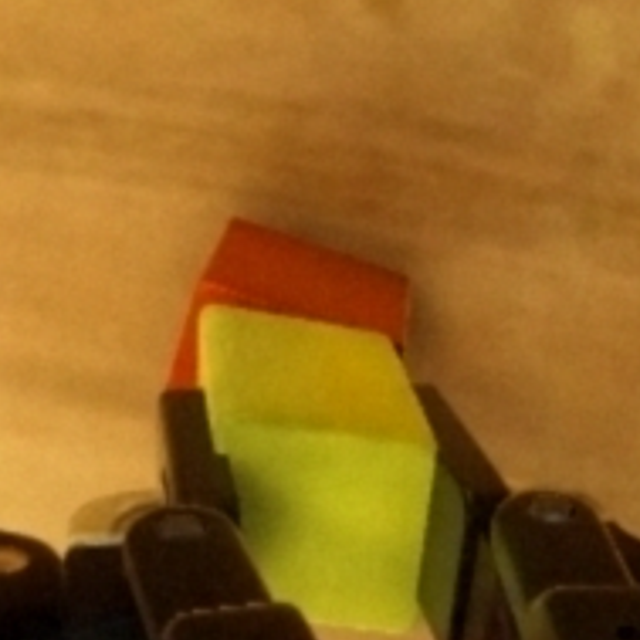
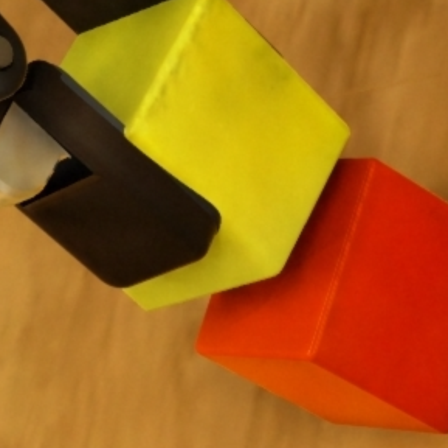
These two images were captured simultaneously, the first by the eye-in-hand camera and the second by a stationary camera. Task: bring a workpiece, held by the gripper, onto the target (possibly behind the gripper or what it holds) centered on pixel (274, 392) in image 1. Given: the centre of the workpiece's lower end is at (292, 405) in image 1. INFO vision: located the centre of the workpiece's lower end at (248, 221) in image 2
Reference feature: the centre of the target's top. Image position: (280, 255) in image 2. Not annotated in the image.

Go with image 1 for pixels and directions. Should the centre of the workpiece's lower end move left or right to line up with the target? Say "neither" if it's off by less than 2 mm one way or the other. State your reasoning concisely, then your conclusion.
Leading end at (292, 405), target at (274, 392)
Gap along the axis ≈ 6.3 mm
Pushed straight on, it lands at (296, 387)
Its miss has a component of 19.5 px right
Scale that way ≈ 6.56 px/mm
Offset = 19.5 / 6.56 = 3.0 mm
Answer: Left

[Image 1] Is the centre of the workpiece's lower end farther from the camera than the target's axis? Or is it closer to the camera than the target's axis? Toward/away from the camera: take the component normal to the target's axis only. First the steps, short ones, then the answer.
Image 1: leading end at (292, 405), target at (274, 392)
Image 2: leading end at (248, 221), target at (280, 255)
Let g be the gap along the axis, d the offset away from image 1's camera, and s the offset to the right in image 1
s ≈ 3.0 mm
In image 1 it looks 1.0 mm out along the axis: 0.43 g + 0.9 d - 0.02 s = 1.0
In image 2 it looks 6.7 mm out along the axis: 0.79 g - 0.57 d + 0.23 s = 6.7
Solving: g = 6.3 mm, d = -1.8 mm
Answer: Closer
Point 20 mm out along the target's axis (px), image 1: (257, 452)
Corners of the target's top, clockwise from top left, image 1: (199, 274), (408, 347), (344, 504), (148, 435)
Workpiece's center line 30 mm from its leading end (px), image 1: (321, 515)
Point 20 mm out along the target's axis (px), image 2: (186, 202)
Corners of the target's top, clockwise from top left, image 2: (253, 157), (376, 155), (310, 361), (188, 351)
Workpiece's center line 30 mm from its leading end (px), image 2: (119, 96)
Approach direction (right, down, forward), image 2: [0.67, 0.38, 0.64]
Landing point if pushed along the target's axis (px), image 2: (277, 238)

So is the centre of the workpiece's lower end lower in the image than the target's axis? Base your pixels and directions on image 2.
No

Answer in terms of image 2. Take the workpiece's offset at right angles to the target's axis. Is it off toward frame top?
Yes

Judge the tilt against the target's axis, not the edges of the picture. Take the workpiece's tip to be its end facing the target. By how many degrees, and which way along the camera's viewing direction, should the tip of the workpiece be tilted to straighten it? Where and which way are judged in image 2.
6° away from the camera
